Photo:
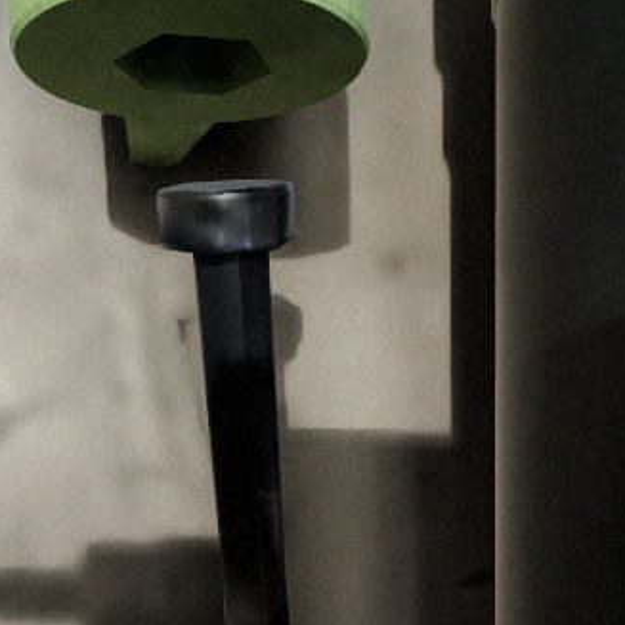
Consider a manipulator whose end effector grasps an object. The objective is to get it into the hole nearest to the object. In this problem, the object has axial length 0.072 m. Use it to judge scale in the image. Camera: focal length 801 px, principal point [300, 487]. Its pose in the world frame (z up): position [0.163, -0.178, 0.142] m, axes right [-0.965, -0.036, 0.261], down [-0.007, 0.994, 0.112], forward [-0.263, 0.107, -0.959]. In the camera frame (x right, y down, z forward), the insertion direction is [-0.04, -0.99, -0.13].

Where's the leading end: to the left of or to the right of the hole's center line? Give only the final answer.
Right
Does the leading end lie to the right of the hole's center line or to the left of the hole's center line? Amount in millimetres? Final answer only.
Right, 2.3 mm
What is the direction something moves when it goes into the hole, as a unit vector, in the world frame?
[0.08, -1.00, 0.00]
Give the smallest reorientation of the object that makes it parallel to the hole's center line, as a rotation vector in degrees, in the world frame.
[17, 1, -5]
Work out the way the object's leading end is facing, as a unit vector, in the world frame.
[0.15, -0.94, 0.30]
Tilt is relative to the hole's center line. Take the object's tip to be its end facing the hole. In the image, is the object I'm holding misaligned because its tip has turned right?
No
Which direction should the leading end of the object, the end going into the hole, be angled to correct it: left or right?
right
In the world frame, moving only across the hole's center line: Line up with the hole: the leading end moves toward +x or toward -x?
+x
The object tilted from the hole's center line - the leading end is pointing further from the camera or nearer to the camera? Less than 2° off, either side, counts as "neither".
Nearer
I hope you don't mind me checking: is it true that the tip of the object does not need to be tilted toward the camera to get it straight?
Yes
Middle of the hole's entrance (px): [194, 67]
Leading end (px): [225, 184]
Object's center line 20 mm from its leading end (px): [240, 388]
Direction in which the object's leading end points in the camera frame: [-0.04, -0.90, -0.43]
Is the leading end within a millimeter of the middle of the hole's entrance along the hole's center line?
No
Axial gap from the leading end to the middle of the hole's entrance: 10.5 mm
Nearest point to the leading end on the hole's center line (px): [201, 185]
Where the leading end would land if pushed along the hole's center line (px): [220, 67]
